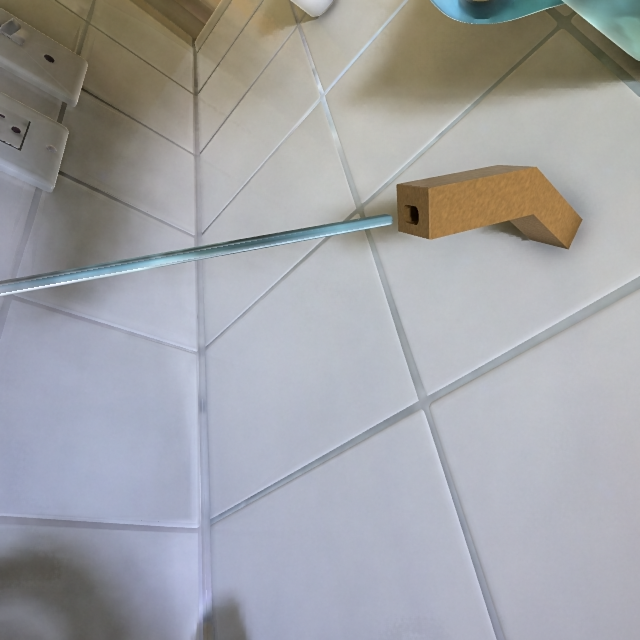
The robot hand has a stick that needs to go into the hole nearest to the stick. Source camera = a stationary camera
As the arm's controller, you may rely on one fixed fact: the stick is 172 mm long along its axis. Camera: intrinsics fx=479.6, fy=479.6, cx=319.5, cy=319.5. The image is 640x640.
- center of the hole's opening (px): (411, 214)
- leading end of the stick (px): (388, 219)
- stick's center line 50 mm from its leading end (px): (203, 252)
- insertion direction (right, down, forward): [0.89, -0.26, 0.37]
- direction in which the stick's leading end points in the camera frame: [0.92, -0.22, 0.33]
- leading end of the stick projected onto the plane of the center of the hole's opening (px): (410, 214)
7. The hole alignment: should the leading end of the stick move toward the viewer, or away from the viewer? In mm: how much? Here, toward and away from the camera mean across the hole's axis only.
0.0 mm
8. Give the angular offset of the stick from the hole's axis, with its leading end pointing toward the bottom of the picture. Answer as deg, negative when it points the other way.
+2
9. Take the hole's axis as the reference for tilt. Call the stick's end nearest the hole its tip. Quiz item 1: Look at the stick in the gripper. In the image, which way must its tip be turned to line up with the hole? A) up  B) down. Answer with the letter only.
A
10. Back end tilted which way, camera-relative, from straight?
Away from the camera.
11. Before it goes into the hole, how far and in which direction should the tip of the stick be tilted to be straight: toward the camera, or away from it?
3° away from the camera
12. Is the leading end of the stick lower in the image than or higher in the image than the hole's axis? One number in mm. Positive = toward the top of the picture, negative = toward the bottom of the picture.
+0.1
